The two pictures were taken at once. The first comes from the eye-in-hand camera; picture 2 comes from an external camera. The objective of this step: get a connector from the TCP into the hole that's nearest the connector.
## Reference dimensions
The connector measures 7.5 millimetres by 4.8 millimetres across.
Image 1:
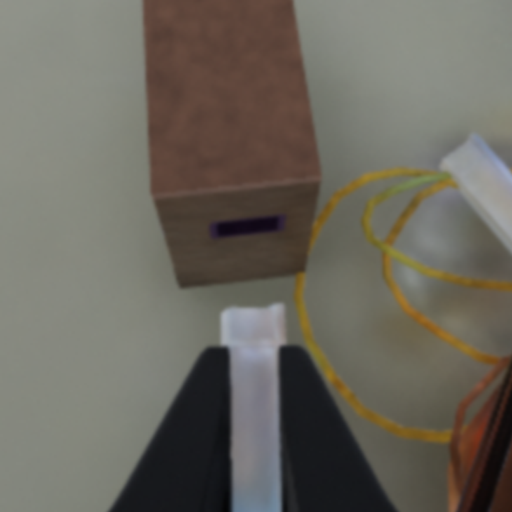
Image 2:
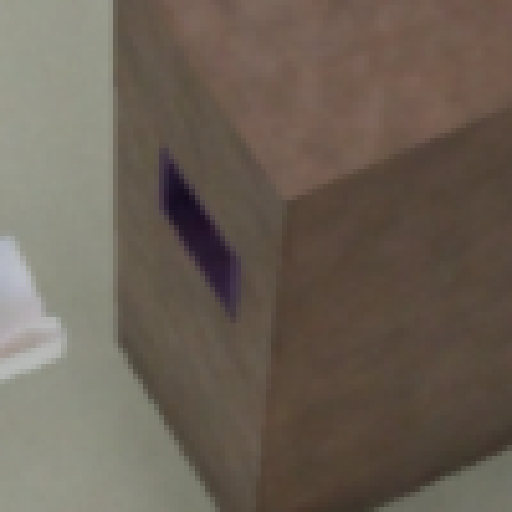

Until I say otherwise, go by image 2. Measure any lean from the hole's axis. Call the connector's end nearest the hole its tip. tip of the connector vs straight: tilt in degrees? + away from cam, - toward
-6°
